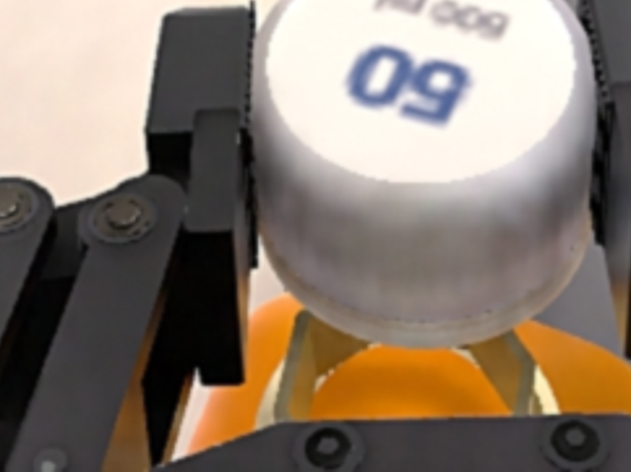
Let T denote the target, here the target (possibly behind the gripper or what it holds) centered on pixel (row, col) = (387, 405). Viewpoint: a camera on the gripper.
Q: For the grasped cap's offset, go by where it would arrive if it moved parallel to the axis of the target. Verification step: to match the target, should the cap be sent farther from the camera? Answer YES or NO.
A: NO
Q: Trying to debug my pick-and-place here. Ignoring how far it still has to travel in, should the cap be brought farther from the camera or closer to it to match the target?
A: Closer
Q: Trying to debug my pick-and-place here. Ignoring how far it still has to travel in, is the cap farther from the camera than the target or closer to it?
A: Farther
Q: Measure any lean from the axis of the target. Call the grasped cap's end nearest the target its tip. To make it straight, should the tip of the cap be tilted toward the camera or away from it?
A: The tip should be tilted 13.0° away from the camera.
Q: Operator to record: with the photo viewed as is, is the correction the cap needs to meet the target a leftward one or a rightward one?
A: Leftward
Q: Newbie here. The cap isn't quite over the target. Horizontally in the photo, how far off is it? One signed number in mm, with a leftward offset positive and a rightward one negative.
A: -2 mm
